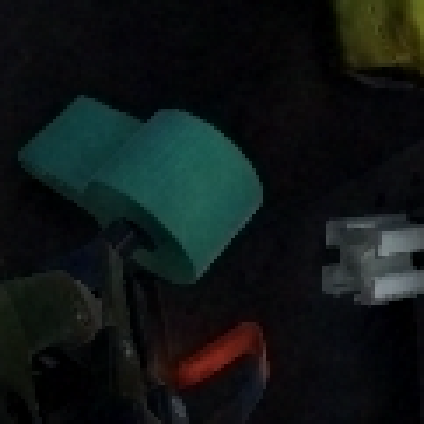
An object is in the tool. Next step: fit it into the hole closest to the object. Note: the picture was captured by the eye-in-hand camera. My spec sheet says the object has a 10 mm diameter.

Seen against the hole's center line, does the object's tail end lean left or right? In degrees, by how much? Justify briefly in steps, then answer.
Leading end at (127, 231)
10 mm back along its center line: (101, 258)
If it were straight, that would be at (101, 258)
The difference has a component of 0.2 px left
At about 3.96 px/mm, that's 0.2 / 3.96 = 0.1 mm
Its tail end leans asin(0.1 / 10) = 1° that way, so its leading end points right
Answer: 1 deg left
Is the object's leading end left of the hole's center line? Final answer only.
Yes
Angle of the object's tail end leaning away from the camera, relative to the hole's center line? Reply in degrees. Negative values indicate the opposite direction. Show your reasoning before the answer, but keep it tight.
If it were straight, the object would be seen about 72° from end-on
It's seen about 73° from end-on
Its tail end leans 73 - 72 = 1° away from the camera, so its leading end points towards the camera
Answer: 1
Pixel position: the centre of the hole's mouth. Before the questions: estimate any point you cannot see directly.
(137, 235)
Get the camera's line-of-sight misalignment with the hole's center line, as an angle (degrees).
71
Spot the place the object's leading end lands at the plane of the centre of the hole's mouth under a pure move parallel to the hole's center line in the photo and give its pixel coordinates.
(131, 228)
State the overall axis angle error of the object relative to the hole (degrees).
1
